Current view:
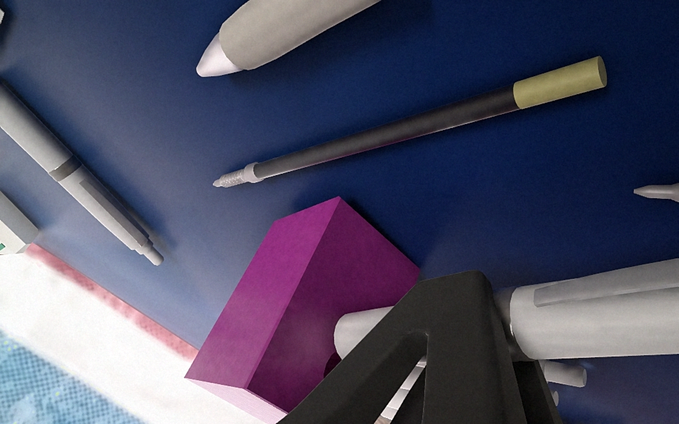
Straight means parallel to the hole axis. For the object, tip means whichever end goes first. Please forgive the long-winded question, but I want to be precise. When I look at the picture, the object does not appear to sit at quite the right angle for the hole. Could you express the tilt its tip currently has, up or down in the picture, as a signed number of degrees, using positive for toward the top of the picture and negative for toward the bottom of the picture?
-4°

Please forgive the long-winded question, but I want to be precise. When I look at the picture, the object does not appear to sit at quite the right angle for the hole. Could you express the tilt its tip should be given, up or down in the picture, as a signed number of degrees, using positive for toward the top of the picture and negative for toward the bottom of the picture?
+4°

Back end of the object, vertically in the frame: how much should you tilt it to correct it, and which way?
4°, down

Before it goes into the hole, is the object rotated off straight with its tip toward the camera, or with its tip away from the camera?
It's rotated with its tip toward the camera.

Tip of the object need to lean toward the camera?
No

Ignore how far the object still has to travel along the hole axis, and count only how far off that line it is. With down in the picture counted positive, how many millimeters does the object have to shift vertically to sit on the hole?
8.5 mm

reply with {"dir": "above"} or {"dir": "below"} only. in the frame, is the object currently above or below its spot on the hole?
{"dir": "above"}

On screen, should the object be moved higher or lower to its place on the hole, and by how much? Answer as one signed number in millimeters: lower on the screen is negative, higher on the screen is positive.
-8.5 mm
